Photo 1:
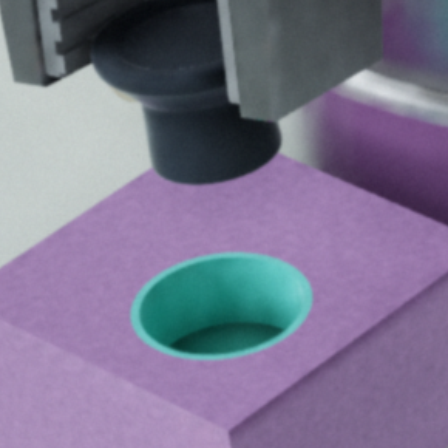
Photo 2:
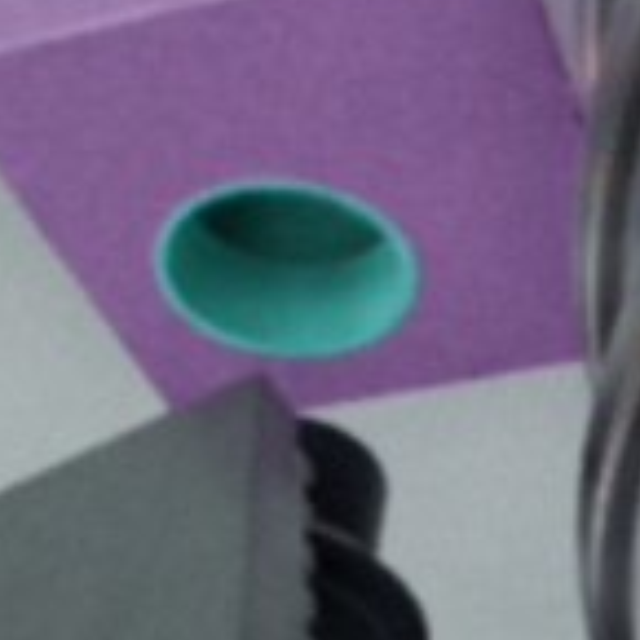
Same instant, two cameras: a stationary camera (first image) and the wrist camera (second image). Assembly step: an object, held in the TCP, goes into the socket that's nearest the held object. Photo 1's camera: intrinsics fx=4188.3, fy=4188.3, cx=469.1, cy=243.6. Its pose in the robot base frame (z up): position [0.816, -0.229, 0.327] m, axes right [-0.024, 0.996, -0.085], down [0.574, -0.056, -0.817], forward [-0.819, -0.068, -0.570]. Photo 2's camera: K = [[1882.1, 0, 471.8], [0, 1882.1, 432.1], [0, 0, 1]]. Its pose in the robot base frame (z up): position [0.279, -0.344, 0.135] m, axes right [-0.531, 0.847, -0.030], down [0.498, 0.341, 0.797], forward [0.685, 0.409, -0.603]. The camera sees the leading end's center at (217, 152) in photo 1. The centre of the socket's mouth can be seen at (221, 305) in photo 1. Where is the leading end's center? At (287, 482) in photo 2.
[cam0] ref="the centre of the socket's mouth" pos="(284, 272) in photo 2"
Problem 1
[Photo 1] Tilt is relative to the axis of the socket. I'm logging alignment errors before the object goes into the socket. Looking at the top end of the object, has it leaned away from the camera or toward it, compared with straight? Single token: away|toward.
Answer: away

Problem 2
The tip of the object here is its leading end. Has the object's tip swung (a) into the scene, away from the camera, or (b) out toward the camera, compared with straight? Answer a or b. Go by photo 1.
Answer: b

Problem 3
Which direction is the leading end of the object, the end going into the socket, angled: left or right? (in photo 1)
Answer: right

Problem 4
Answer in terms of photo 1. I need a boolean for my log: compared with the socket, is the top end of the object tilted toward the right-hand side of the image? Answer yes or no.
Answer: no

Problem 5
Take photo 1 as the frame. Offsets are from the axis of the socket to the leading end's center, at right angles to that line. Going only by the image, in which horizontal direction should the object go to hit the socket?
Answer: Leftward

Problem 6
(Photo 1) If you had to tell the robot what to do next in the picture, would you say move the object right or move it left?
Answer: I'd say move it left.

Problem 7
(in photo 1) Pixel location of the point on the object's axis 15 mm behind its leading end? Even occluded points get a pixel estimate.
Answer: (193, 44)

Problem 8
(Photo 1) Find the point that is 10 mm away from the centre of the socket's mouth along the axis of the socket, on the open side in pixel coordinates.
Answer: (211, 239)

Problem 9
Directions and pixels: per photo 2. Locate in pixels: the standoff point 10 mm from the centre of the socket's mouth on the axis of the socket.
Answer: (273, 361)

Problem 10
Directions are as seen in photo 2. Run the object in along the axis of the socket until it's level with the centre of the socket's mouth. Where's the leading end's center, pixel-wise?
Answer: (310, 275)

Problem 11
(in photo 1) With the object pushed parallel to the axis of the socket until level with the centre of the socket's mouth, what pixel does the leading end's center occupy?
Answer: (238, 300)
